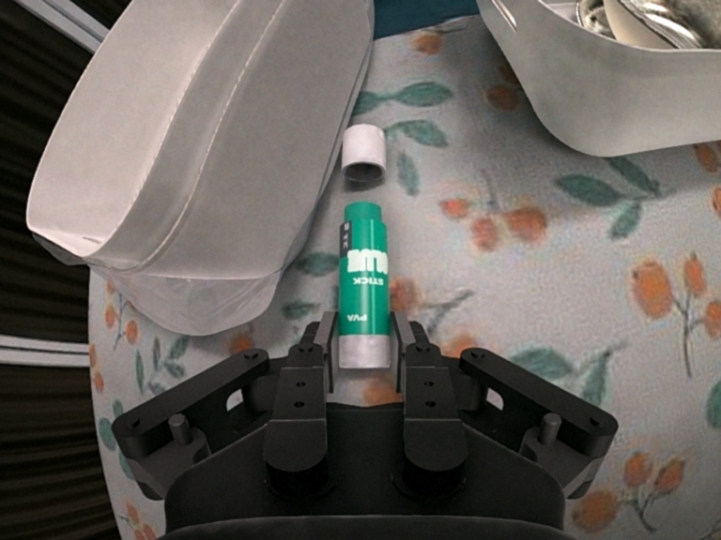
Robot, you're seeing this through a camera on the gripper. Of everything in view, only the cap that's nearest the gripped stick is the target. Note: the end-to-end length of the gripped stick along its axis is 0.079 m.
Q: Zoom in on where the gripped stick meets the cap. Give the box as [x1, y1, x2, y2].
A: [310, 130, 530, 350]
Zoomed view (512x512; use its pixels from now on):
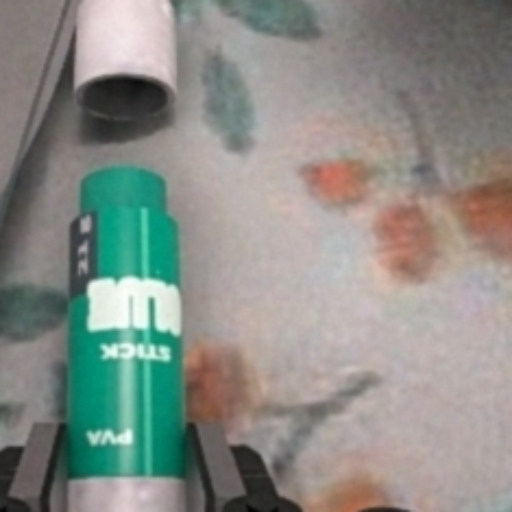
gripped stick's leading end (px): [123, 185]
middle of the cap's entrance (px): [124, 98]
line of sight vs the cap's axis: 62 degrees
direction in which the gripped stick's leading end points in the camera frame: [-0.01, -0.96, 0.27]
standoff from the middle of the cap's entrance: 23.1 mm
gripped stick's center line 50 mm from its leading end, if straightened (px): [119, 411]
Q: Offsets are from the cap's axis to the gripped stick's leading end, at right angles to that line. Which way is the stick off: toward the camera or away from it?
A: Toward the camera, 2.2 mm.
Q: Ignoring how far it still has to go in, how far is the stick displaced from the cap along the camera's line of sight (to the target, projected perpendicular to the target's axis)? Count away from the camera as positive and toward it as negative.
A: -2.2 mm
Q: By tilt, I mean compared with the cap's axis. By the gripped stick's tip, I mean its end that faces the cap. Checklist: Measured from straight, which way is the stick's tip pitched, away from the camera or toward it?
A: The tip is pitched 4° away from the camera.
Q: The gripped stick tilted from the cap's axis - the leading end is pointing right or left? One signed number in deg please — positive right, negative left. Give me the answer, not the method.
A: -1
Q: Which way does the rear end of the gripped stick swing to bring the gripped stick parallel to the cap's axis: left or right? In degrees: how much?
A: left, 1 degree
